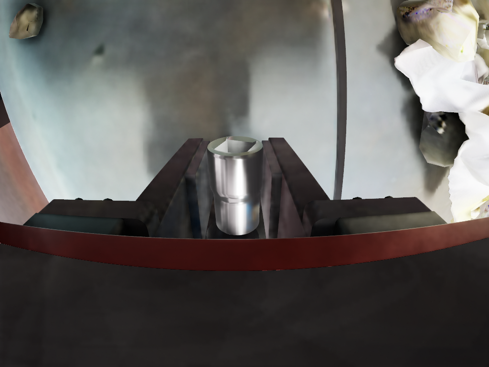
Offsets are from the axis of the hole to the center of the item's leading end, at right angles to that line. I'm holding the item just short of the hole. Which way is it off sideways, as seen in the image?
Right.
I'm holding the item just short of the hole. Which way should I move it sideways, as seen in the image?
Left.
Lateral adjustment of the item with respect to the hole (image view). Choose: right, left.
Left
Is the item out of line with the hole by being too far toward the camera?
No
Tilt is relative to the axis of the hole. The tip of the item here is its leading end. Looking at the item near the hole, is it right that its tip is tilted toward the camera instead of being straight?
Yes
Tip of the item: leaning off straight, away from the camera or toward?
Toward
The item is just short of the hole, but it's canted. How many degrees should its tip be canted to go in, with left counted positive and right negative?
+8.3°
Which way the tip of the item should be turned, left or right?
It should be turned to the left.
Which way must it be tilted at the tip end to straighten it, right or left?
left
